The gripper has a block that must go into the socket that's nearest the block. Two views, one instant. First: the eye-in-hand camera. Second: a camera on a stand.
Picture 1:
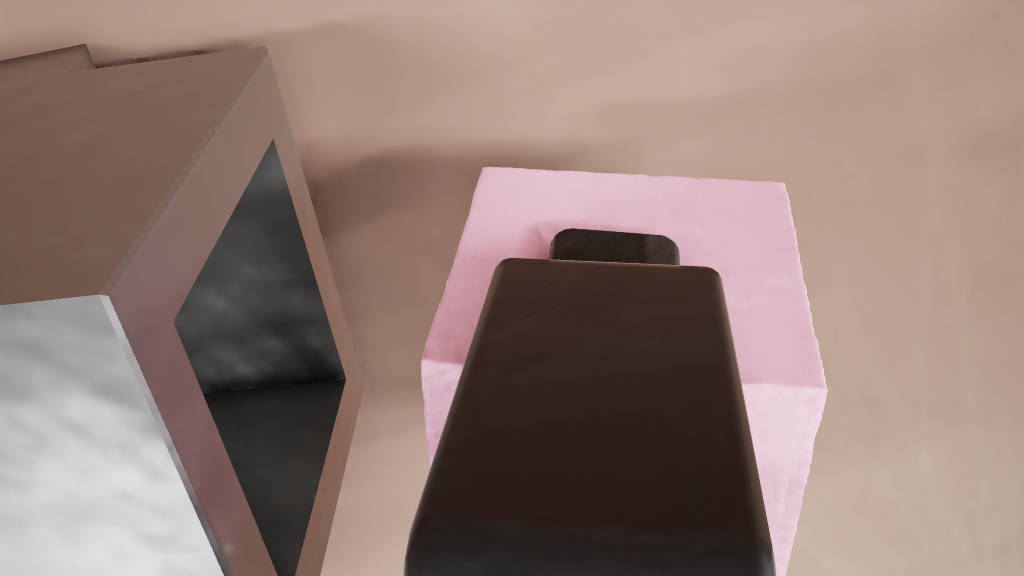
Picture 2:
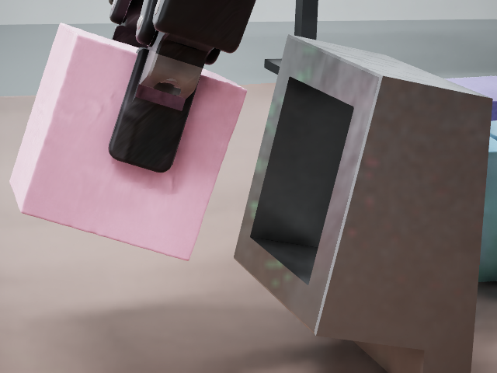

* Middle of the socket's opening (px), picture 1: (280, 357)
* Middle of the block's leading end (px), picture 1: (459, 377)
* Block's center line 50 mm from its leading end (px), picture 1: (722, 394)
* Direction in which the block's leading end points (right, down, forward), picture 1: [-0.99, -0.05, 0.11]
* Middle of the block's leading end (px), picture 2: (203, 162)
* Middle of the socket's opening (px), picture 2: (298, 176)
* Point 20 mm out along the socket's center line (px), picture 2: (247, 167)
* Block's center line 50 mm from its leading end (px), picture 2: (70, 122)
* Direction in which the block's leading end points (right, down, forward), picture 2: [0.92, 0.28, 0.27]
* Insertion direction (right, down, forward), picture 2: [0.92, 0.16, 0.36]
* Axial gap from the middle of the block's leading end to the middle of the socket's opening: 32.1 mm
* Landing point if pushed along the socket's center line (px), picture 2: (285, 177)
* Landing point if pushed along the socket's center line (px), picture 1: (299, 393)
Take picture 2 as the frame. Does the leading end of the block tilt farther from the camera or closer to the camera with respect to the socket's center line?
Closer
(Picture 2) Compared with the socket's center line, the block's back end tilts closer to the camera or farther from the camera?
Farther
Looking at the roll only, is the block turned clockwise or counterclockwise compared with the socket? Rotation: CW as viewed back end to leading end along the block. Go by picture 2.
Counterclockwise
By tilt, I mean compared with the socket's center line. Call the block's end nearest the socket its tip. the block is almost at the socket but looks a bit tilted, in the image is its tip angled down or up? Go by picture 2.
its tip is angled down.
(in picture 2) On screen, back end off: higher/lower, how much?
Higher, 7°
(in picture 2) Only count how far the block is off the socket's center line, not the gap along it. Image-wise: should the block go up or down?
Up
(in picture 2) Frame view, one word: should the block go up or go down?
up
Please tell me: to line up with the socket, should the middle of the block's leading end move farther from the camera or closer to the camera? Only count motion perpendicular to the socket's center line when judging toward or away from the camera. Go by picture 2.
Closer
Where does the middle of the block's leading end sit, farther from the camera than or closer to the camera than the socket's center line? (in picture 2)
Farther
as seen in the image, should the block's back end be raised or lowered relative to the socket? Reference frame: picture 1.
it should be raised.
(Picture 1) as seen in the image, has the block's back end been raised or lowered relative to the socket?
it's been lowered.
